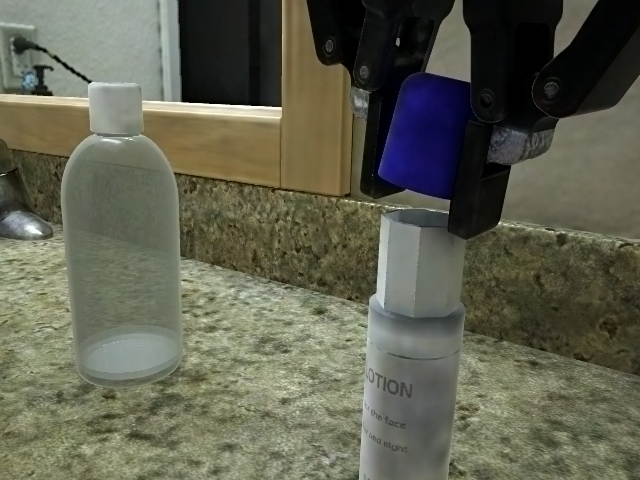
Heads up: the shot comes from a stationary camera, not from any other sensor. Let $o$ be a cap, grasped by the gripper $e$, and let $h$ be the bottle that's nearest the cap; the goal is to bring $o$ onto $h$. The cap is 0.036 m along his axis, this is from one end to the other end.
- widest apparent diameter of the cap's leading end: 105 px
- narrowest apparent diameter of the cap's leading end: 19 px
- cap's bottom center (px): (428, 185)
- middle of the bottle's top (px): (424, 217)
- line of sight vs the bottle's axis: 78°
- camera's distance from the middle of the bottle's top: 20.7 cm
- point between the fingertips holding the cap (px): (426, 211)
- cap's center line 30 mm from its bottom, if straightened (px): (434, 96)
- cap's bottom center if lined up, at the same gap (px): (426, 184)
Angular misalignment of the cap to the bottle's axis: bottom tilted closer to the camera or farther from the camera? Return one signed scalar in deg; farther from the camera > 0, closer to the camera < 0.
+1
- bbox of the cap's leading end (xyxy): [377, 170, 479, 201]
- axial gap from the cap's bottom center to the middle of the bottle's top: 11.9 mm
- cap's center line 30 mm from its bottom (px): (452, 98)
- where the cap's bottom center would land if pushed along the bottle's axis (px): (425, 218)
